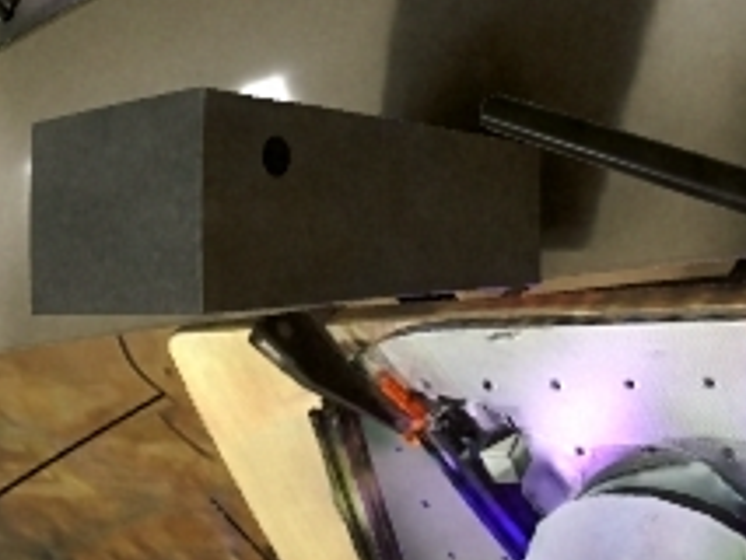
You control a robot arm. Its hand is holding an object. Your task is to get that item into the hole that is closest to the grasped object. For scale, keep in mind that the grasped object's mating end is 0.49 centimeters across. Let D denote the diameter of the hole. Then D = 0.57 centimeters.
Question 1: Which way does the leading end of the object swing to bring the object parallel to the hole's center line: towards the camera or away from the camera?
Towards

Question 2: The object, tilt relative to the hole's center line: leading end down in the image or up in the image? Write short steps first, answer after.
Leading end at (488, 109)
30 mm back along its center line: (688, 173)
If it were straight, that would be at (708, 92)
The difference has a component of 78.6 px down in the image
At about 8.74 px/mm, that's 78.6 / 8.74 = 9.0 mm
Its back end leans asin(9.0 / 30) = 17° that way, so its leading end points up in the image
=> Up

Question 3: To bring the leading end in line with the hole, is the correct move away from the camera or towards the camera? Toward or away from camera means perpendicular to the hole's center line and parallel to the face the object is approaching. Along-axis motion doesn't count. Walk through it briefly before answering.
Leading end at (488, 109), hole at (276, 156)
Gap along the axis ≈ 31.6 mm
Pushed straight in, it lands at (307, 129)
Its miss has a component of 32.3 px away from the camera
Scale that way ≈ 4.74 px/mm
Offset = 32.3 / 4.74 = 6.8 mm
=> Towards

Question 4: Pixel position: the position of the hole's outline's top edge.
(274, 135)

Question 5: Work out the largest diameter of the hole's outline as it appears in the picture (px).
43

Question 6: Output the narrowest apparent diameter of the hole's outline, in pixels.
28

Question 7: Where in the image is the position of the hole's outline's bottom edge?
(278, 177)
